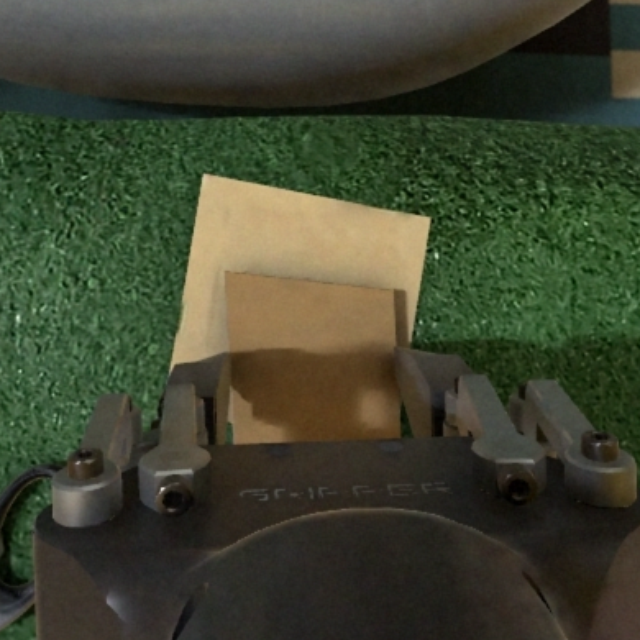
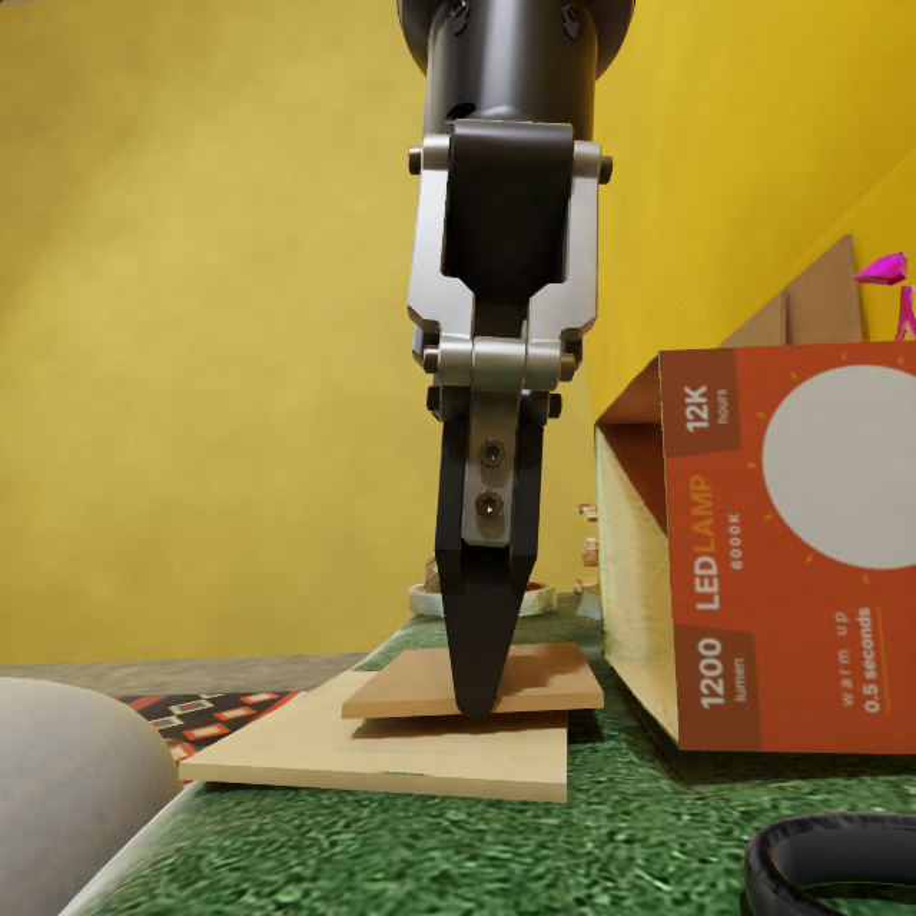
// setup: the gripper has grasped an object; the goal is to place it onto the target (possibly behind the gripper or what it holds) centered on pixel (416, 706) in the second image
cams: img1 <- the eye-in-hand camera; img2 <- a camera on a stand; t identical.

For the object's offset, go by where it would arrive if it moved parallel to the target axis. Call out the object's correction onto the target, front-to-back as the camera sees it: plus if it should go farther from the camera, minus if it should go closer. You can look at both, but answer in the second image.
-2.3 mm
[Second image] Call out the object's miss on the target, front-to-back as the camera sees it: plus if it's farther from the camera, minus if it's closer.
+2.3 mm
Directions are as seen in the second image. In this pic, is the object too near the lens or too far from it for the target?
Too far
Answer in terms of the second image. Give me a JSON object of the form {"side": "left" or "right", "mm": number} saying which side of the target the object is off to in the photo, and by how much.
{"side": "right", "mm": 16.3}
